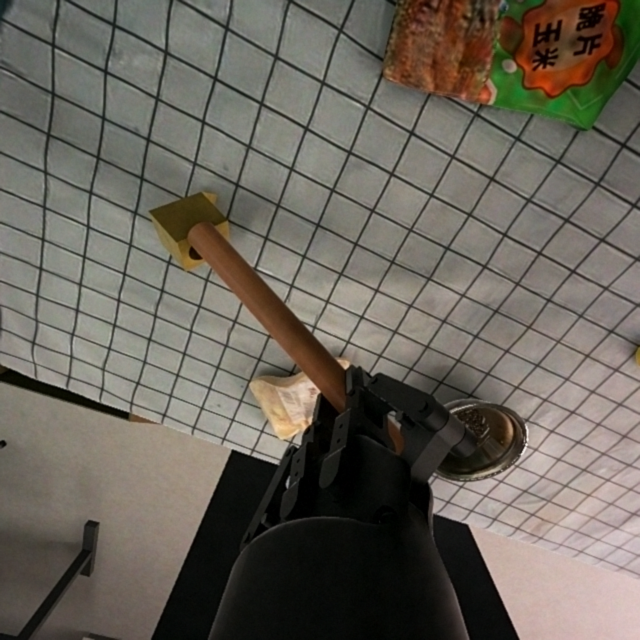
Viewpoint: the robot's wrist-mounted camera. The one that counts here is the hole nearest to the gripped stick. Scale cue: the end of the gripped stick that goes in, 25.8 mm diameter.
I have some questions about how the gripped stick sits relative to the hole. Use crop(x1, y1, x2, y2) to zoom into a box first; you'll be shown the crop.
crop(150, 180, 300, 330)
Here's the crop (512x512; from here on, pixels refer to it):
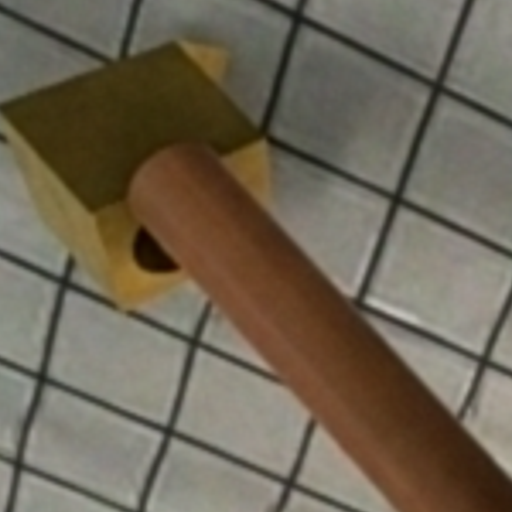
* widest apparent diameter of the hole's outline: 104 px
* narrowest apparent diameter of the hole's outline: 65 px
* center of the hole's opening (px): (179, 235)
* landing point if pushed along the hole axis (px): (174, 182)
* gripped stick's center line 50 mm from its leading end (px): (296, 318)
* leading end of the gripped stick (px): (174, 182)
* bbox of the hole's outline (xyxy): [132, 194, 224, 274]
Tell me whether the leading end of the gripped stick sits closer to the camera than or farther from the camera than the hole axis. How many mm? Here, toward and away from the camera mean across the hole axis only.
closer, 17.9 mm
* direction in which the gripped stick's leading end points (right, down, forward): [-0.67, -0.72, 0.15]
